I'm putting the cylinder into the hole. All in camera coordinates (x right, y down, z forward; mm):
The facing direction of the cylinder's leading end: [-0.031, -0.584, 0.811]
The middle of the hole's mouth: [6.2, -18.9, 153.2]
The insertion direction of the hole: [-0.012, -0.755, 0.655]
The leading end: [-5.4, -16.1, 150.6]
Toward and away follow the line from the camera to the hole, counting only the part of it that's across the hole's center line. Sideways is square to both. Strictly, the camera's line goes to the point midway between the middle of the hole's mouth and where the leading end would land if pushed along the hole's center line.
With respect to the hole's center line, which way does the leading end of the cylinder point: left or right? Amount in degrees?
Left, 1°

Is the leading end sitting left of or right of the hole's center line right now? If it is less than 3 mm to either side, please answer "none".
Left

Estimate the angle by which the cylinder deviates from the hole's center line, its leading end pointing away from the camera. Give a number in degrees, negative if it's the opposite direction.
13
